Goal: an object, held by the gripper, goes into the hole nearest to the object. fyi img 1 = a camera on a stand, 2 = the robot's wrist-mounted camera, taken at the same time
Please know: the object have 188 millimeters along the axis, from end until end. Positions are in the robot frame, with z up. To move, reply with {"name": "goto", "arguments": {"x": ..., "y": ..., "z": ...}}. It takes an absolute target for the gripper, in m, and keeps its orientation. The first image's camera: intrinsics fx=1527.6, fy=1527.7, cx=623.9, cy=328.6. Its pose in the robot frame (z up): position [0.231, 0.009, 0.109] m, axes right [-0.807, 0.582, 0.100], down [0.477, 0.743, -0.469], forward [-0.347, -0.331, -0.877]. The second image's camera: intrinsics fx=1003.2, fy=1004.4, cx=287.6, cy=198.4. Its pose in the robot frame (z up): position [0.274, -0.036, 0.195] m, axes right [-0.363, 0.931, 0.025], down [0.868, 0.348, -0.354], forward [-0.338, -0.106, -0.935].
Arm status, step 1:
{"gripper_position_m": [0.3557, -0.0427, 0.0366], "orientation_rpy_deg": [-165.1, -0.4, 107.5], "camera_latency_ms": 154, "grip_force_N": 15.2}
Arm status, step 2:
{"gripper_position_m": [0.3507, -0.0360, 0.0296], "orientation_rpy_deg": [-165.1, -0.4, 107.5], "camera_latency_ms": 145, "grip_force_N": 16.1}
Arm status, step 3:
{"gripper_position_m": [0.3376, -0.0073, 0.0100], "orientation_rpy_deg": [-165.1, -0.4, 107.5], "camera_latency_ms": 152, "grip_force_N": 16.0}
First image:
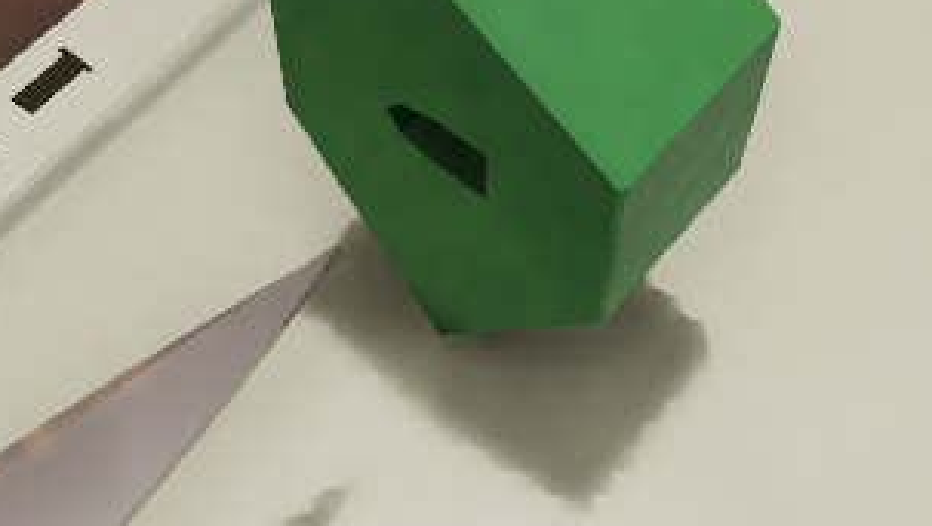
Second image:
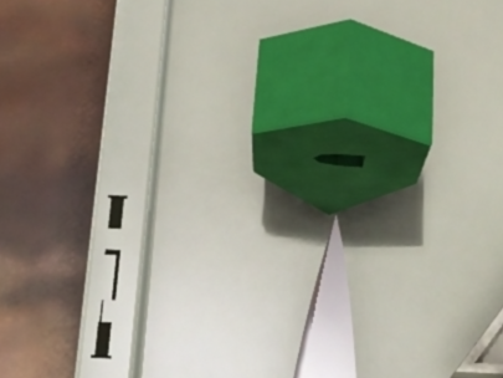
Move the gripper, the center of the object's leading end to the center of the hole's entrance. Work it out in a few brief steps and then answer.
Now at [0.3376, -0.0073, 0.0100]
Move by [-0.0112, -0.0038, 0.0010]
x: 0.3376 - 0.0112 = 0.3264
y: -0.0073 - 0.0038 = -0.0111
z: 0.0100 + 0.0010 = 0.0110
So: {"name": "goto", "arguments": {"x": 0.3264, "y": -0.0111, "z": 0.0110}}
